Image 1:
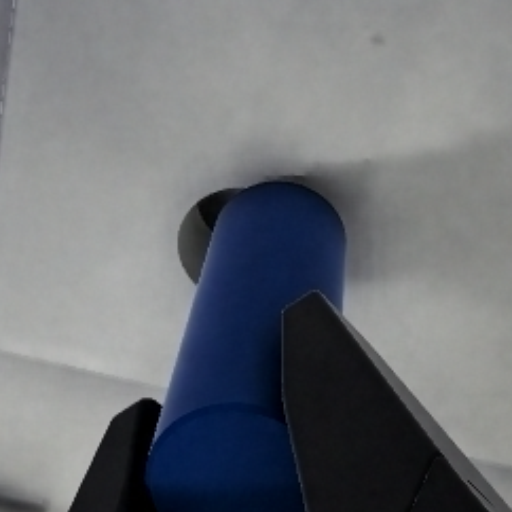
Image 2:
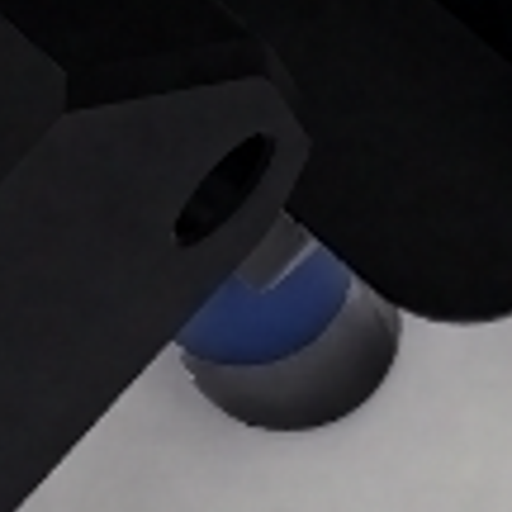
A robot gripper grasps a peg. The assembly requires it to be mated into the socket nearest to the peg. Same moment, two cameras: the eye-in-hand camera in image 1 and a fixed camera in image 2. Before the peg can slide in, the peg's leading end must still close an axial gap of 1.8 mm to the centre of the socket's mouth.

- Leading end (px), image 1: (279, 241)
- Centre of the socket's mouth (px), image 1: (245, 248)
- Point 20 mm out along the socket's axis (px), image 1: (222, 340)
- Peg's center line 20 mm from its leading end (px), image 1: (266, 321)
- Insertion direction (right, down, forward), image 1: [0.08, -0.44, 0.90]
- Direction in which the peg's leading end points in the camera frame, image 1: [0.06, -0.37, 0.93]
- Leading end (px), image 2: (245, 262)
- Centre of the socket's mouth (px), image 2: (287, 320)
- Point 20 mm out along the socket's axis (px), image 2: (285, 247)
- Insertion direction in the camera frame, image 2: [-0.02, 0.20, 0.98]
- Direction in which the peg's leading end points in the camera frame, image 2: [0.07, 0.21, 0.97]
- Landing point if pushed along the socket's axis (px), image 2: (245, 269)
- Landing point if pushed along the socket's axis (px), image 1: (281, 233)
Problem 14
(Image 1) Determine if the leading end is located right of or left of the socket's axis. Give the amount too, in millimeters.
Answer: 4 mm right
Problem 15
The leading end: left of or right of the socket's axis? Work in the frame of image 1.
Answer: Right
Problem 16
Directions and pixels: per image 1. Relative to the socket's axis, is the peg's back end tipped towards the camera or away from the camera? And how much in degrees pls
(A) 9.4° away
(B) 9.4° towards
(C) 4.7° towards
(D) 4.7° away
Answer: C
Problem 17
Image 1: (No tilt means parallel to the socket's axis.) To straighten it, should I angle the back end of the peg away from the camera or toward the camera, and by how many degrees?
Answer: Away from the camera, 4.7 degrees
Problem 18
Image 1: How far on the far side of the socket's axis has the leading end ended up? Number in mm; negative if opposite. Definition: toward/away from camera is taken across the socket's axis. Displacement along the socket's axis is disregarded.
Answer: -3
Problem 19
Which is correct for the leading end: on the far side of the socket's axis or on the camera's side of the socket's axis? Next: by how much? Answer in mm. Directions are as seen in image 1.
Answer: 3 mm to the camera's side
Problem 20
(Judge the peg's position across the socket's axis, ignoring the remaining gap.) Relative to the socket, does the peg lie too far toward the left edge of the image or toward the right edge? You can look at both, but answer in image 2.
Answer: It lies too far toward the left edge.
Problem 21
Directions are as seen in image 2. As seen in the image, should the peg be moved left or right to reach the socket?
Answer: Right
